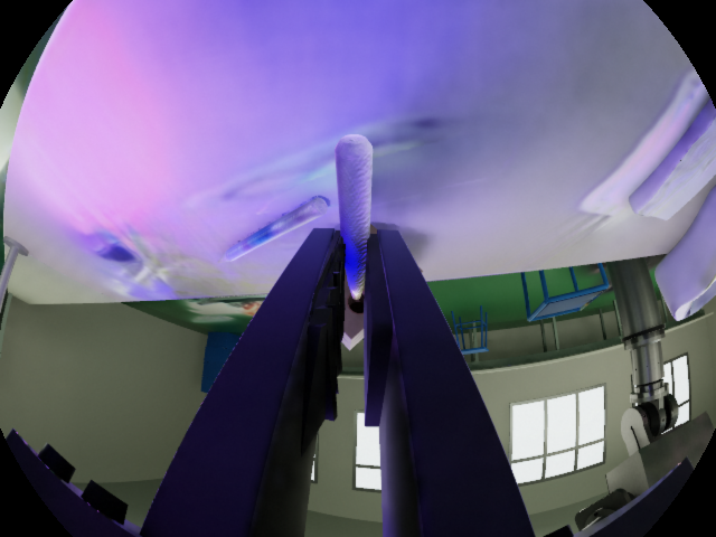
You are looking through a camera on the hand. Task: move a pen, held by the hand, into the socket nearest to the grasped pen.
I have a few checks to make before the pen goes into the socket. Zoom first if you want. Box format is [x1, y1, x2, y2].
[290, 240, 410, 360]
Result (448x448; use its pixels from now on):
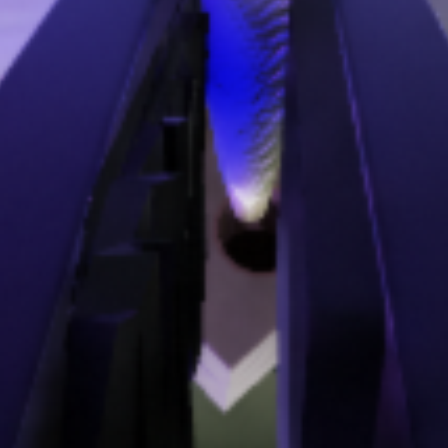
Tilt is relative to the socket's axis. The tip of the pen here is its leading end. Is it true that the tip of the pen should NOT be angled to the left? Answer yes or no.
no
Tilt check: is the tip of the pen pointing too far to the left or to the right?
right
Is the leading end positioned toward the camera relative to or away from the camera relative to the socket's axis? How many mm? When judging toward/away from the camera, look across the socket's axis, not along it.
1.1 mm toward
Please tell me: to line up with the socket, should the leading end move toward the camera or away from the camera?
away
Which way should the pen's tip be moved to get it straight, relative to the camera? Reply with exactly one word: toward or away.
away
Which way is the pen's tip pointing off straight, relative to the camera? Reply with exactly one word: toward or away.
toward
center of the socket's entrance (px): (262, 229)
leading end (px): (250, 210)
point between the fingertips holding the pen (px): (243, 124)
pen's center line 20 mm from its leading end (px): (248, 92)
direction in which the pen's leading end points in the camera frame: [0.00, 0.59, 0.80]
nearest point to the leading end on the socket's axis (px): (267, 203)
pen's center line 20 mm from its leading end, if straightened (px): (260, 135)
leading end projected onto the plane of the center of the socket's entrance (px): (246, 236)
